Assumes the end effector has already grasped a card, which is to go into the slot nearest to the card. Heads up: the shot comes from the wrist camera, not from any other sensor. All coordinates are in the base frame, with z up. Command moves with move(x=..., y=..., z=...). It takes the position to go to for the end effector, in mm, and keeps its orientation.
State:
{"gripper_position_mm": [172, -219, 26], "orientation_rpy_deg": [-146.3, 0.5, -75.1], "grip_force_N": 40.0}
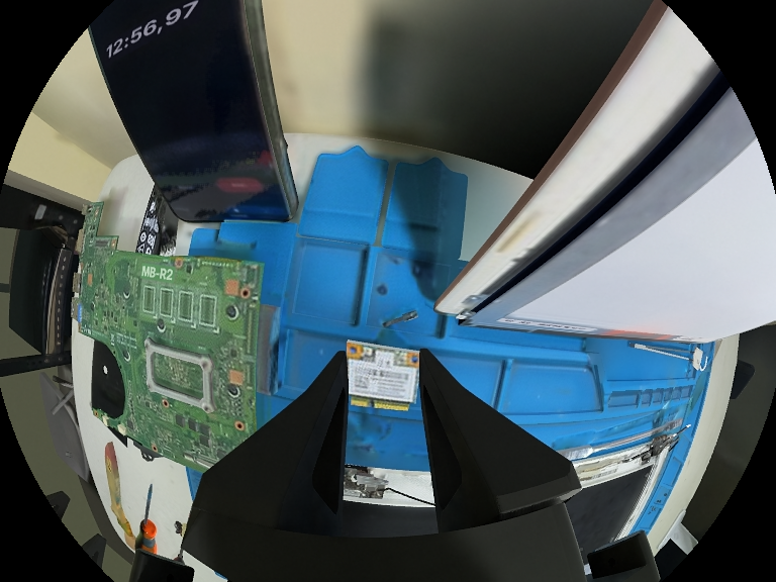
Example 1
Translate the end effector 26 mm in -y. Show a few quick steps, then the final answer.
Now at [172, -219, 26]
Move by [0, -26, 0]
x: 172 + 0 = 172
y: -219 - 26 = -245
z: 26 + 0 = 26
Answer: move(x=172, y=-245, z=26)
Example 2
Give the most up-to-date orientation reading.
[-146.3, 0.5, -75.1]
